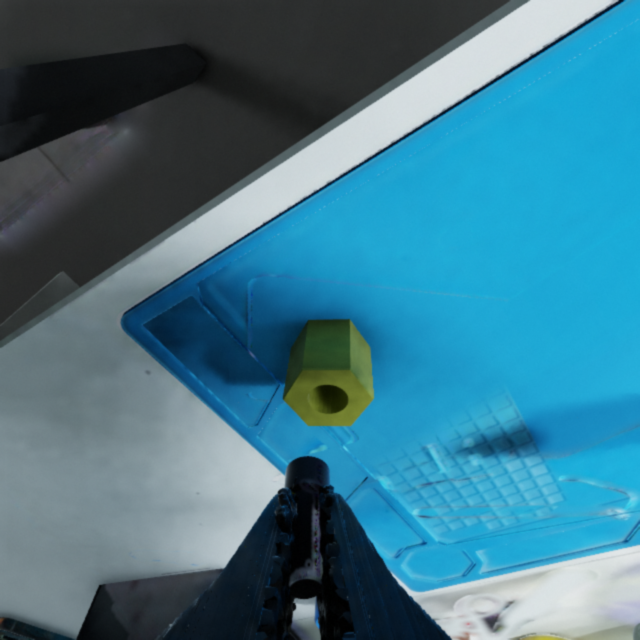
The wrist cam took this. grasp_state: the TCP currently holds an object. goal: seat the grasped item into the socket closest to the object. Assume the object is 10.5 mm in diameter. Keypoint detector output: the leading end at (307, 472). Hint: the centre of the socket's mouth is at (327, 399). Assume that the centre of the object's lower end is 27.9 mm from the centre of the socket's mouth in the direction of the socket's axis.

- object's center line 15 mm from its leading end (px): (306, 527)
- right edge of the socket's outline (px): (348, 401)
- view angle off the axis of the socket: 46 degrees
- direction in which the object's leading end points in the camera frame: [-0.02, -0.42, 0.91]
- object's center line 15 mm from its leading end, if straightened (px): (302, 534)
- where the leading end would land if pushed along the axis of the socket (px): (314, 389)

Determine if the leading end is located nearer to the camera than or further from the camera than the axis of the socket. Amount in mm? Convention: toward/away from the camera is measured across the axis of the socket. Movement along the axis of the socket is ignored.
nearer, 3.7 mm

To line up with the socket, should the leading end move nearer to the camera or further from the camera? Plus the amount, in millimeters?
further, 3.7 mm

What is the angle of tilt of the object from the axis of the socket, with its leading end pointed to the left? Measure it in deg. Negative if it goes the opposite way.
3

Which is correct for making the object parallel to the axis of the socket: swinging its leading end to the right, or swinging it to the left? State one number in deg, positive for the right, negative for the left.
3

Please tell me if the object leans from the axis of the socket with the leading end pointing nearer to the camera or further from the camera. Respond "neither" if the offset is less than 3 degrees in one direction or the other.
further

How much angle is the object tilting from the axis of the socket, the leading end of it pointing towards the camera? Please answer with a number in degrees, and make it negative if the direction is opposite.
-10
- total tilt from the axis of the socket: 11 degrees
